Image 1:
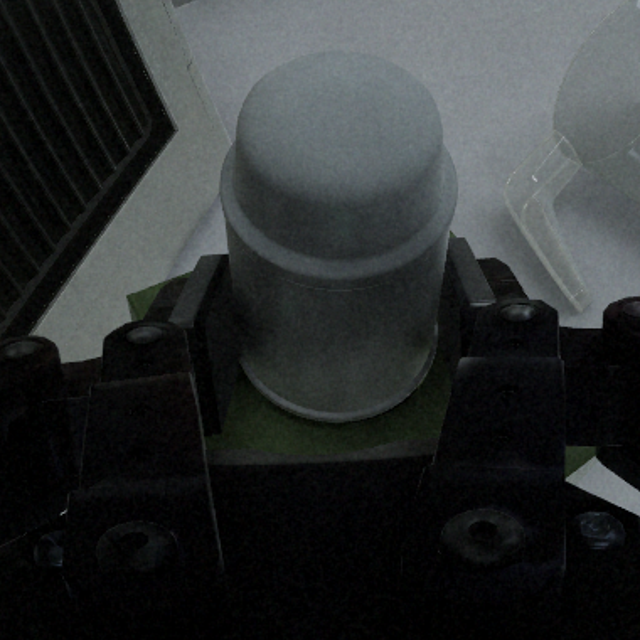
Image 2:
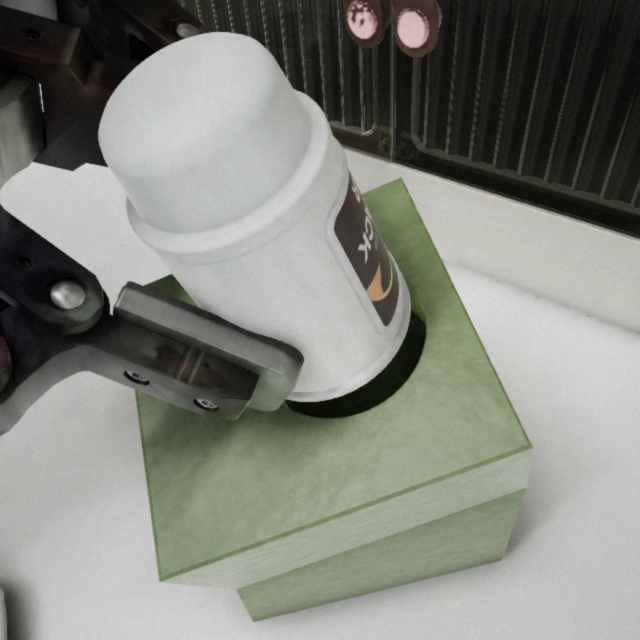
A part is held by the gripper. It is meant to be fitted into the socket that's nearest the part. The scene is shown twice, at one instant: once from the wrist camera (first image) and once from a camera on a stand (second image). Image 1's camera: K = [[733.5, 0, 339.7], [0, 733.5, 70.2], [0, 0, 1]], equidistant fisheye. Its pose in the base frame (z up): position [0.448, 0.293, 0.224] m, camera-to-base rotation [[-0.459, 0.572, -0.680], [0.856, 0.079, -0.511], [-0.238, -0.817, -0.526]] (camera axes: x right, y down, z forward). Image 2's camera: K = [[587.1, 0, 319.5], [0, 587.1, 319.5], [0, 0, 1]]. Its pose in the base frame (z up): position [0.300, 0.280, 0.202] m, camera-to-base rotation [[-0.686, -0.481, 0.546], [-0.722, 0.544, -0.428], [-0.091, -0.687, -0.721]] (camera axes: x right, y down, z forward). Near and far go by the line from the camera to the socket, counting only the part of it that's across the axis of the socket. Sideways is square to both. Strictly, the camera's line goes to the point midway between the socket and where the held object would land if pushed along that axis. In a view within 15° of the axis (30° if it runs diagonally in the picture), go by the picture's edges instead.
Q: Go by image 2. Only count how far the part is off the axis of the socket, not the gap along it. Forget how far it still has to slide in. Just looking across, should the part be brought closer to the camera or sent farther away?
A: closer
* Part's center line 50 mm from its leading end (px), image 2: (226, 178)
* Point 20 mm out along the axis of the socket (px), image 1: (343, 283)
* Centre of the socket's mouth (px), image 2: (336, 331)
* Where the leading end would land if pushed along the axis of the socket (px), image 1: (333, 342)
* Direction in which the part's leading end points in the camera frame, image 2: [0.34, 0.50, 0.80]

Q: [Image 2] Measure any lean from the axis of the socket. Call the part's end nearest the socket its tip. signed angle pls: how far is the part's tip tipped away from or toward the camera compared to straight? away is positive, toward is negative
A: -6.4°

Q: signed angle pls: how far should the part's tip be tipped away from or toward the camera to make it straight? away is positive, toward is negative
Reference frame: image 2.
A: +6.4°
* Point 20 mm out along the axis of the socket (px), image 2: (313, 293)

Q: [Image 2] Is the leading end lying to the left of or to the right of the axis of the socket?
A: Left

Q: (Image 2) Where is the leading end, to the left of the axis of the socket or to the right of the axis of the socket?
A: Left
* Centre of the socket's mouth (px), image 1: (335, 334)
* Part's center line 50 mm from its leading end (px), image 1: (342, 193)
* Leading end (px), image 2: (323, 320)
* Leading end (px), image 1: (335, 330)
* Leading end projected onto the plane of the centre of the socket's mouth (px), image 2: (328, 328)

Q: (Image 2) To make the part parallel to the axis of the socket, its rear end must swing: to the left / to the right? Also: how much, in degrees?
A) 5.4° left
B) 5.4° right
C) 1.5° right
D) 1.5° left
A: C

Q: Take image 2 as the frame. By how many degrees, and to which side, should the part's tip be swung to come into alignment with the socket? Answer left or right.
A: 1.5 degrees, left
